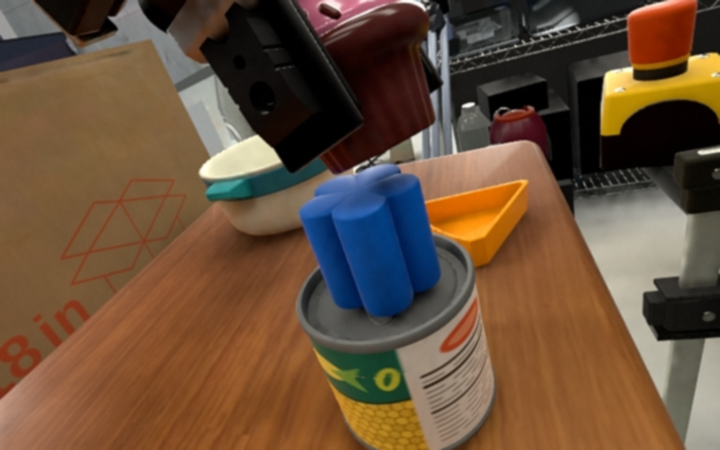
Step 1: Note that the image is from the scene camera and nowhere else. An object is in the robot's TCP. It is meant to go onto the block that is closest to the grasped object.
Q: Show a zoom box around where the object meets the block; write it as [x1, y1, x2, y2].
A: [230, 0, 600, 370]
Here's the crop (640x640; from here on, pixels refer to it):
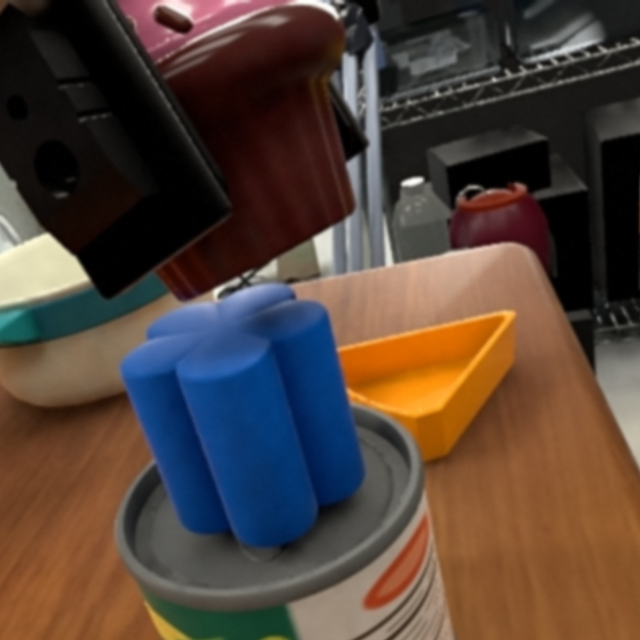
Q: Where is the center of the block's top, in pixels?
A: (220, 327)
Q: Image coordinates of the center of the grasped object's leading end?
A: (267, 257)
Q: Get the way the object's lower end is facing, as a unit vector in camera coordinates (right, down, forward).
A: [0.47, 0.87, 0.17]
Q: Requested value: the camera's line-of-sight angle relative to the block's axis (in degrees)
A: 68 deg
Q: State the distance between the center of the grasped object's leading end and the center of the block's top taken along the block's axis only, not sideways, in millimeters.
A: 11.0 mm
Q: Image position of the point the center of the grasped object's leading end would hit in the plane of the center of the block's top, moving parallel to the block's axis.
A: (283, 316)
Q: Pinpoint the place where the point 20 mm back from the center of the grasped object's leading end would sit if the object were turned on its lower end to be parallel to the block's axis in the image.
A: (234, 136)
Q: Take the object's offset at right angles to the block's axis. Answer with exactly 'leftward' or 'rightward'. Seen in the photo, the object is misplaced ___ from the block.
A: rightward
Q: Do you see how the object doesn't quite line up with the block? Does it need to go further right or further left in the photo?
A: It needs to go further left.
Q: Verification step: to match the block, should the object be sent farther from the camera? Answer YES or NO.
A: YES
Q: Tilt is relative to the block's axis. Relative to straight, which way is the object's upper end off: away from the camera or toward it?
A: Its upper end is off away from the camera.
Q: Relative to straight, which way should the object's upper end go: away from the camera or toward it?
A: Its upper end should go toward the camera.
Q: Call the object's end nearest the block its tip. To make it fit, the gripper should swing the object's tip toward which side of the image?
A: Left
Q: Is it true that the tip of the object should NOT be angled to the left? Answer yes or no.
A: no
